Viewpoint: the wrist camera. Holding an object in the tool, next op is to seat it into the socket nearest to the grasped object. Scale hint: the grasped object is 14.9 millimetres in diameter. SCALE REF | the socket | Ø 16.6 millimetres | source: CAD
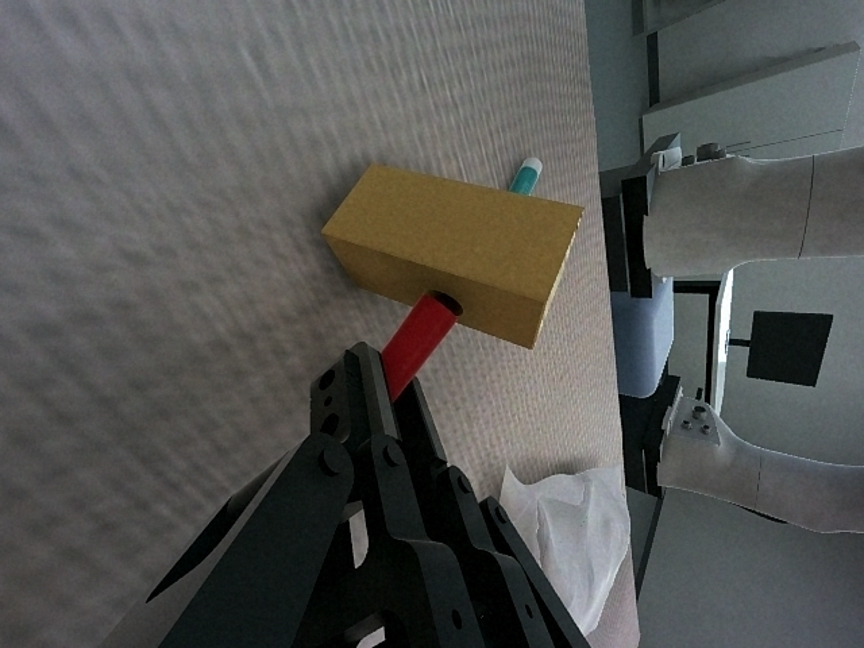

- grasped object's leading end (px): [440, 307]
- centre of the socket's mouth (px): [442, 303]
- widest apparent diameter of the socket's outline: 44 px
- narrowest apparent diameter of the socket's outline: 18 px
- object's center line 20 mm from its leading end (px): [405, 353]
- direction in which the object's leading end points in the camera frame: [0.59, -0.80, 0.11]
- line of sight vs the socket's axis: 66°
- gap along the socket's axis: 5.1 mm
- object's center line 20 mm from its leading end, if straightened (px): [413, 357]
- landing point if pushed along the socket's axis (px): [446, 295]
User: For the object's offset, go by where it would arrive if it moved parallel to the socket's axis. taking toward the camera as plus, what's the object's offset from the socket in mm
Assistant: +7.4 mm
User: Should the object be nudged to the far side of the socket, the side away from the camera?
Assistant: Yes
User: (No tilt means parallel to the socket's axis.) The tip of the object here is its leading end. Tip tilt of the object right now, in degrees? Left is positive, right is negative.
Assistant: -9°
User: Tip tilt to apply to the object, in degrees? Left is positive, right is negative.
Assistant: +9°
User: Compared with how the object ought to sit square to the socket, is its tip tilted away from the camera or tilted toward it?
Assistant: Toward it
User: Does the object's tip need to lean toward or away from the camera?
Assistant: It needs to lean away from the camera.
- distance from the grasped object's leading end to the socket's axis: 7.4 mm
